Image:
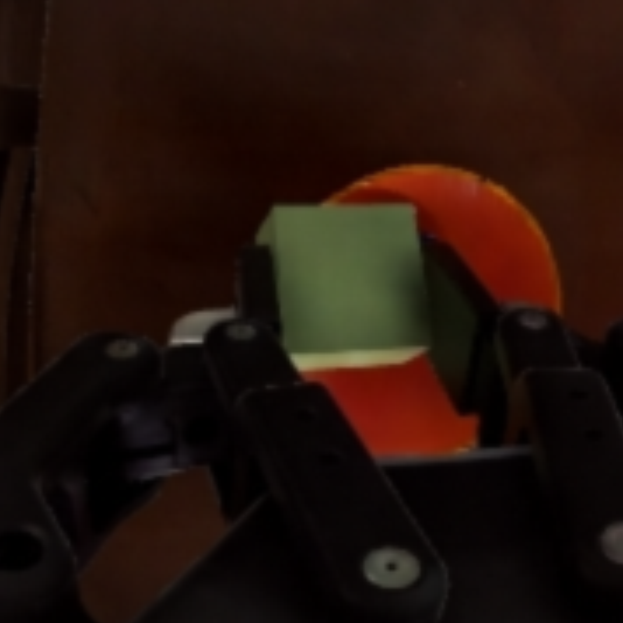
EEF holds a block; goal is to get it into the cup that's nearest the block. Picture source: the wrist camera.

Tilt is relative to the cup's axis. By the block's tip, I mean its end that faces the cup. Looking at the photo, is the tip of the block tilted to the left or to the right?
To the left.

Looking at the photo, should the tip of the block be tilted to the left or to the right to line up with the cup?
To the right.

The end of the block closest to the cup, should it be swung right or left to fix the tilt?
It should be swung right.

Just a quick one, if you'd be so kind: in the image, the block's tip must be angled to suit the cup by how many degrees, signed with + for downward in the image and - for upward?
-26°

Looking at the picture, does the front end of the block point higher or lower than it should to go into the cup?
lower

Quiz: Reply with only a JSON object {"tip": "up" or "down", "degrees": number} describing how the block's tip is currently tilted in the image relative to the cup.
{"tip": "down", "degrees": 26}

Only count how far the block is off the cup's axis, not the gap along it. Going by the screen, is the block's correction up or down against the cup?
The correction is down on the screen.

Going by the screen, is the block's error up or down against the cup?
The error is up on the screen.

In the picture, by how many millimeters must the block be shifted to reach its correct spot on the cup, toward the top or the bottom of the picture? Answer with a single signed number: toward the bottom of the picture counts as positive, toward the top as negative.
+8.1 mm

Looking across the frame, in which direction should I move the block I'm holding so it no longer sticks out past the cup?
To the right.

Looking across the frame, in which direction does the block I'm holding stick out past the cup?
To the left.

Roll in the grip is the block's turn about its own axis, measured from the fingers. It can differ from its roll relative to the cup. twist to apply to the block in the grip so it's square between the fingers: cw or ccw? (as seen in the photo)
cw
